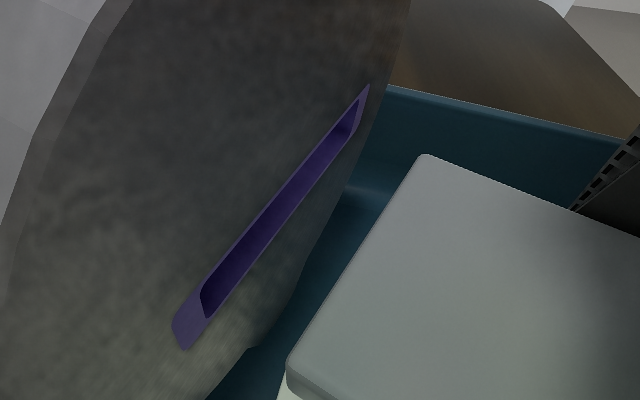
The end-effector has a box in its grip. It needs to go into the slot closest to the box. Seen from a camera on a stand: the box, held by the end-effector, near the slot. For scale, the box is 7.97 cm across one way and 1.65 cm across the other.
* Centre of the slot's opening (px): (296, 190)
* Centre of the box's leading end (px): (363, 248)
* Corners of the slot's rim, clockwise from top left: (360, 95), (350, 135), (206, 322), (197, 290)
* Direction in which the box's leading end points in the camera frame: [-0.86, -0.41, 0.31]
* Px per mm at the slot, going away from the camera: 0.9
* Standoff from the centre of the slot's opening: 24 mm
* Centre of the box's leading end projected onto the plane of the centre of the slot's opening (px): (289, 208)
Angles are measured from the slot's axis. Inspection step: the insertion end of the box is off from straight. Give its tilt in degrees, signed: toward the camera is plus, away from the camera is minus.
-7°
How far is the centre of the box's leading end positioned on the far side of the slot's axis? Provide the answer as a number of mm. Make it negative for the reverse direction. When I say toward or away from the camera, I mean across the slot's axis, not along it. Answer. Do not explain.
2
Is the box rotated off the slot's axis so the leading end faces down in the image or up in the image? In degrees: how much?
Down, 1°
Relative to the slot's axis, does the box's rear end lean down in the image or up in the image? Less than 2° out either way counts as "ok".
ok
